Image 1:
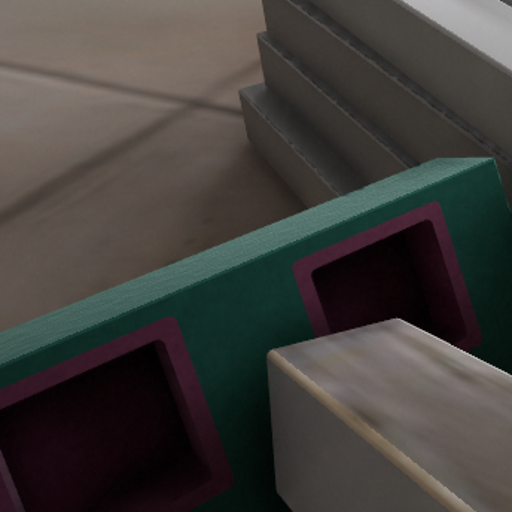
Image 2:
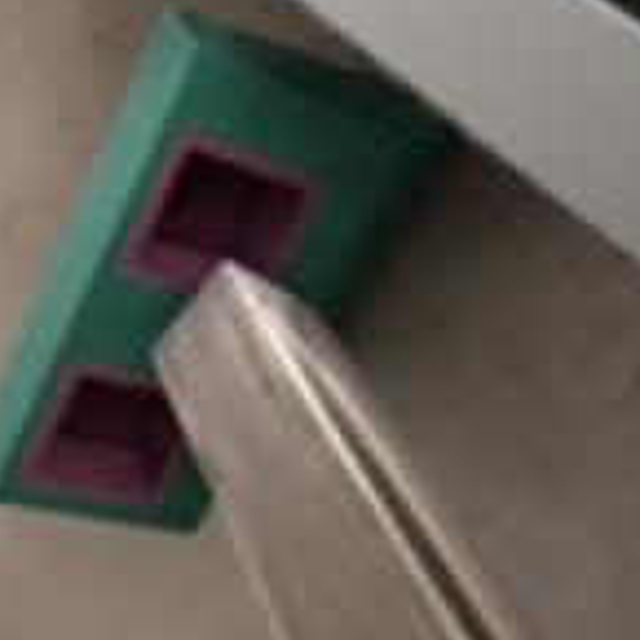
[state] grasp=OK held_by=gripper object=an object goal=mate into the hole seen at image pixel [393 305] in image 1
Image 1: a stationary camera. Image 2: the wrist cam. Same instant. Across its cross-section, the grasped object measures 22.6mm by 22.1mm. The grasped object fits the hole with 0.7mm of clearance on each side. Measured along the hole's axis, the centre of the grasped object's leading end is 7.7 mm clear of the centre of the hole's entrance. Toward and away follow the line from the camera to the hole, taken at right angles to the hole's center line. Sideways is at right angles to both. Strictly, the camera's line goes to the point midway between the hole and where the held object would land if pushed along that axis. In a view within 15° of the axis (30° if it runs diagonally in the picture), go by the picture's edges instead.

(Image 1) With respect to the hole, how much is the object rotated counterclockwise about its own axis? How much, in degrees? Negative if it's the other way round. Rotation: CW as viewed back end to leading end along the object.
-13

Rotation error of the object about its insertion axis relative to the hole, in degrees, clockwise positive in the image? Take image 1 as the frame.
+13

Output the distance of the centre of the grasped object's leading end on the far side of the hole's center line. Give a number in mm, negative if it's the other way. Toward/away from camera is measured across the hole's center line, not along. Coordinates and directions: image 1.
-3.8

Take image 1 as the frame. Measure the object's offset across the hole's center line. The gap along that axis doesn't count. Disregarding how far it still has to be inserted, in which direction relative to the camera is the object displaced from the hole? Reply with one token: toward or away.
toward
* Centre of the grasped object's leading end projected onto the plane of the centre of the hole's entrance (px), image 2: [225, 312]

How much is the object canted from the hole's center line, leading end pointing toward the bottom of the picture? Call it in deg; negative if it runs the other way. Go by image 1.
-3

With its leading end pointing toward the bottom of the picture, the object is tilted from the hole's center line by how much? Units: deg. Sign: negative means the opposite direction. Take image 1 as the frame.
-3
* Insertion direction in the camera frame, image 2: [-0.38, -0.48, 0.79]
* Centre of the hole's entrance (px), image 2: [222, 227]
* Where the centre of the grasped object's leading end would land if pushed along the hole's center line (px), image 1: [325, 391]
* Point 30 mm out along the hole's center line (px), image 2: [268, 309]
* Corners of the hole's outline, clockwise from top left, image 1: [309, 271], [430, 217], [468, 336], [353, 400]

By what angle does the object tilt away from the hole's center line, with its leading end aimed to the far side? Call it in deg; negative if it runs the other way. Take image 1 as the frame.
-3

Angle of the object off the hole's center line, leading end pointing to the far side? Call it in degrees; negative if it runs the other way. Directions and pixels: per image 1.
-3
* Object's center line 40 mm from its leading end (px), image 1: [462, 497]
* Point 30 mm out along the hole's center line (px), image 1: [475, 333]
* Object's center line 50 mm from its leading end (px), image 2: [340, 513]
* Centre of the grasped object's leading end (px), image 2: [236, 333]
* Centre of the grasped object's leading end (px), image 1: [341, 402]
